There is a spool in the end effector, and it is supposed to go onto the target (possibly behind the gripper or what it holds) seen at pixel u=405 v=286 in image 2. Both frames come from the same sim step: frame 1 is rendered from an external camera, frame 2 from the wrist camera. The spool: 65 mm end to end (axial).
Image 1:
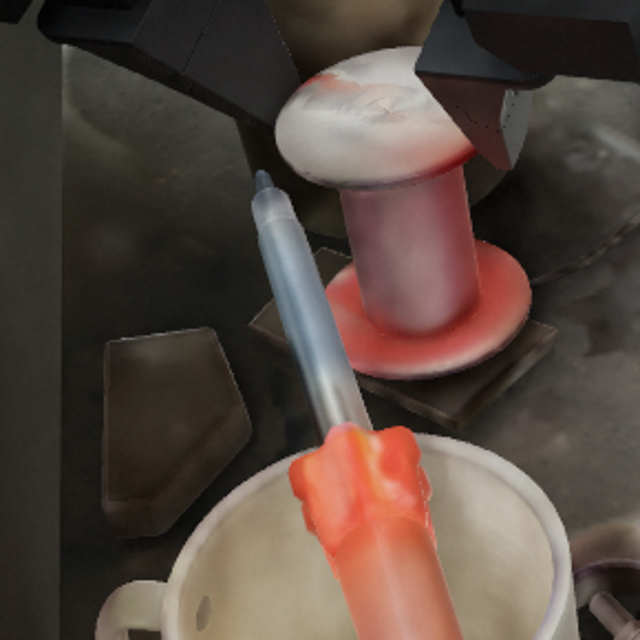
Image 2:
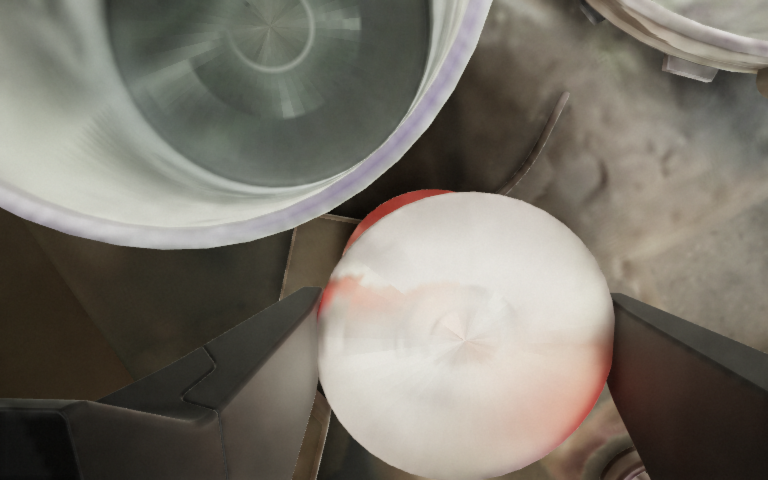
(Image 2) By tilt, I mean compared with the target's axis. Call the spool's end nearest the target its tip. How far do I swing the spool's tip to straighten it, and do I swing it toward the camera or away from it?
4°, toward the camera
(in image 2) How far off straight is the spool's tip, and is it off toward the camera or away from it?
4°, away from the camera
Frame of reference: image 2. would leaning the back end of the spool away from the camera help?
yes
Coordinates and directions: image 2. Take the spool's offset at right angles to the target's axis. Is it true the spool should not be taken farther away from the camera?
No
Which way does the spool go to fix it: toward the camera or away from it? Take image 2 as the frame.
Away from the camera, 1.0 mm.
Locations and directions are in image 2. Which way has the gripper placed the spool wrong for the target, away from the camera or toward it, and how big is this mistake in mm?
Toward the camera, 1.0 mm.
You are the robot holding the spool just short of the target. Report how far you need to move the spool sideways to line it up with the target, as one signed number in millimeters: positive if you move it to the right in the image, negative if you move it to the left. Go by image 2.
-7.9 mm
